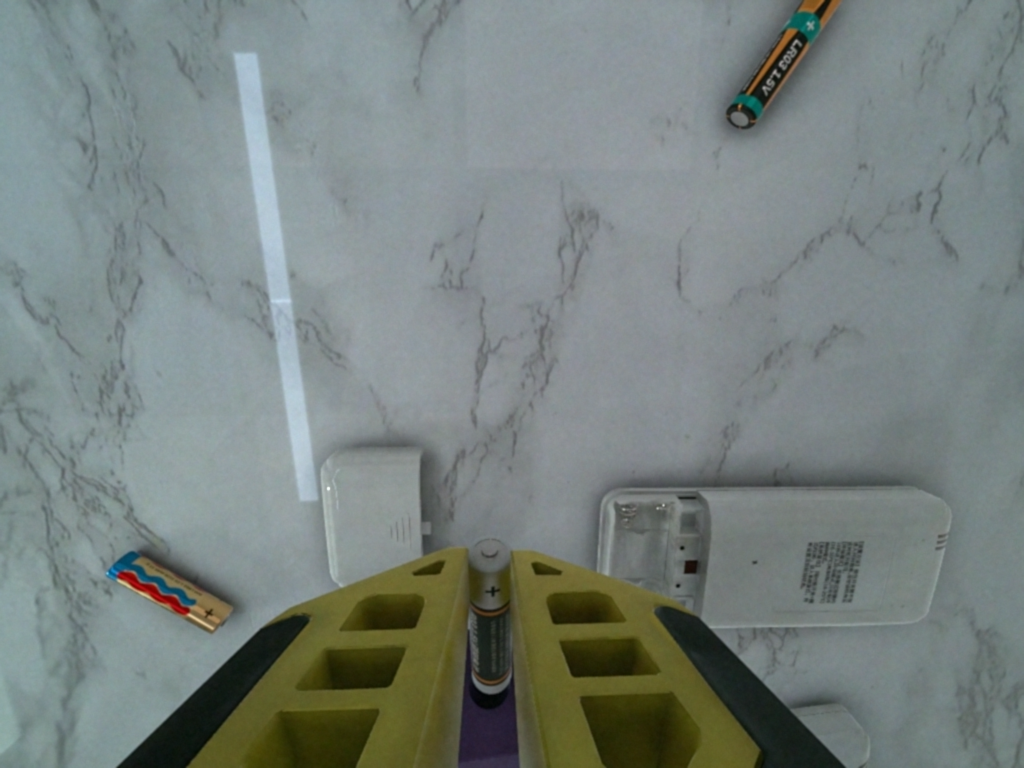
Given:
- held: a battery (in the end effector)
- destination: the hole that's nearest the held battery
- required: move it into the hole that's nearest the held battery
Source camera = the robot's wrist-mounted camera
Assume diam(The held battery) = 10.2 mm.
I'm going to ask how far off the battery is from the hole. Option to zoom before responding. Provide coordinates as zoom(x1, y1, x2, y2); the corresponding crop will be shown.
zoom(360, 578, 550, 768)
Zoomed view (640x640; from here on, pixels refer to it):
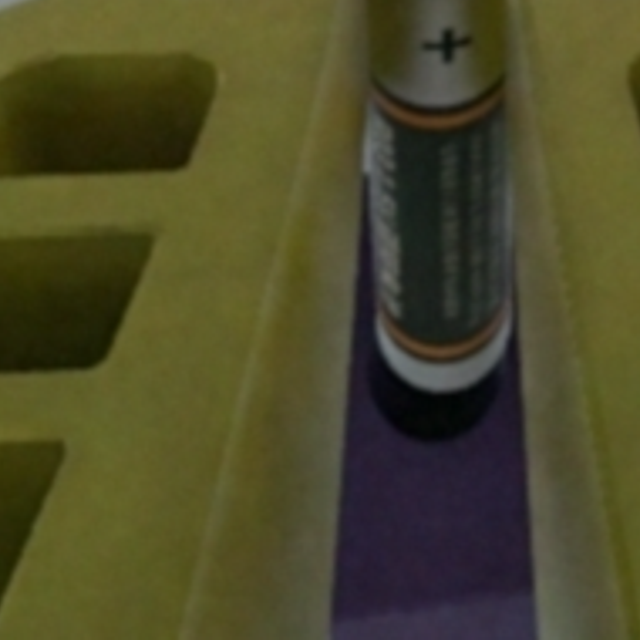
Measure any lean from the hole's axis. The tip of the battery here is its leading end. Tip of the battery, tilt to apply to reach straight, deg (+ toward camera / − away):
-8°
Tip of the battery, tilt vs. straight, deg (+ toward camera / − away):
8°
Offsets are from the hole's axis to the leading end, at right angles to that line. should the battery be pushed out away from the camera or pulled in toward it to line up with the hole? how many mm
pushed out away from the camera, 1.7 mm
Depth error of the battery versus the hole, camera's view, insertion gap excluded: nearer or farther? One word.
nearer
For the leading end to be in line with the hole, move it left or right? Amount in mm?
0.8 mm left
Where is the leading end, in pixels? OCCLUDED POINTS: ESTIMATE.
[444, 322]
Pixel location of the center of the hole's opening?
[435, 357]
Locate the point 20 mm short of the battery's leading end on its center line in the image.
[441, 153]
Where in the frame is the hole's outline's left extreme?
[365, 362]
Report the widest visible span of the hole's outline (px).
162
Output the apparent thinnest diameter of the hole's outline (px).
138
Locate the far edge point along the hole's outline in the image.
[433, 280]
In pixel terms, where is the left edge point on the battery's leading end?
[378, 326]
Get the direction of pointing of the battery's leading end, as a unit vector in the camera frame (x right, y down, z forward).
[-0.01, 0.90, 0.43]
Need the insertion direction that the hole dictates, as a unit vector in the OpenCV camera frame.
[-0.02, 0.84, 0.55]
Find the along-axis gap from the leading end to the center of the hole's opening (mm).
10.8
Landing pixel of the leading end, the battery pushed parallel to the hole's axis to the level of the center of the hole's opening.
[445, 381]
